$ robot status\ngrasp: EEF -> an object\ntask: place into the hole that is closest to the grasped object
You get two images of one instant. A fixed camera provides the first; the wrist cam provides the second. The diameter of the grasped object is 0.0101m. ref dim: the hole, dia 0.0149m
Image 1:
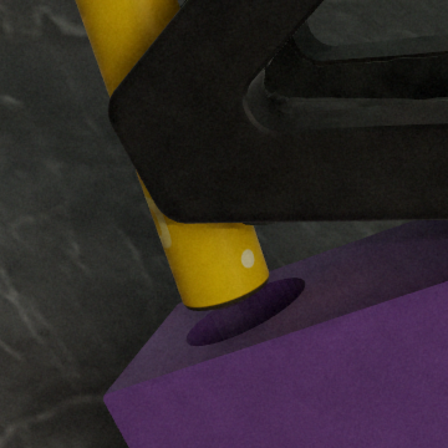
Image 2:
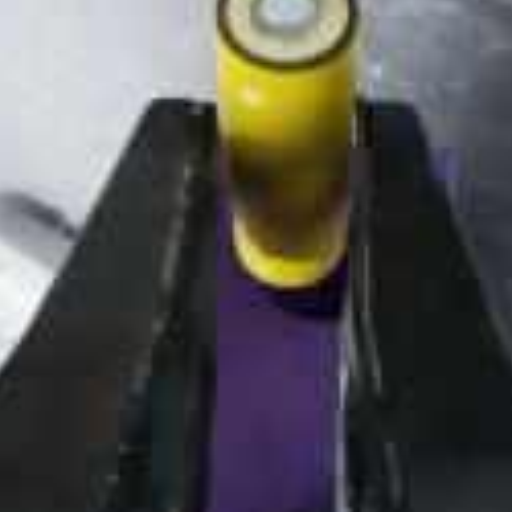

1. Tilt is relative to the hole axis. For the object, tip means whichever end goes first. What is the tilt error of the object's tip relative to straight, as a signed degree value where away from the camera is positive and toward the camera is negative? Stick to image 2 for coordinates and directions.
+8°
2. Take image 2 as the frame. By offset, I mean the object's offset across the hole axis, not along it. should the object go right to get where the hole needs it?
yes
